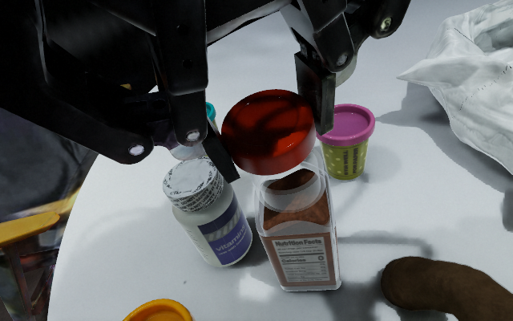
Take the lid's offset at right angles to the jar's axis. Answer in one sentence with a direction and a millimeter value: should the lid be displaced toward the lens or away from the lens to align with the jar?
It should be displaced 5.9 mm toward the lens.
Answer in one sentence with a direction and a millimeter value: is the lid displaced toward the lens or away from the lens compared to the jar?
It is displaced 5.9 mm away from the lens.
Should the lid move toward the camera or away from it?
toward
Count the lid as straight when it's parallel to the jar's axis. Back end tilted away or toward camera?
toward
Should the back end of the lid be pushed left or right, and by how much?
Right, 2°
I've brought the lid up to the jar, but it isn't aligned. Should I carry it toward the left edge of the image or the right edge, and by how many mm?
The right edge, 3.7 mm
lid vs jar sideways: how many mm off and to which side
3.7 mm, left
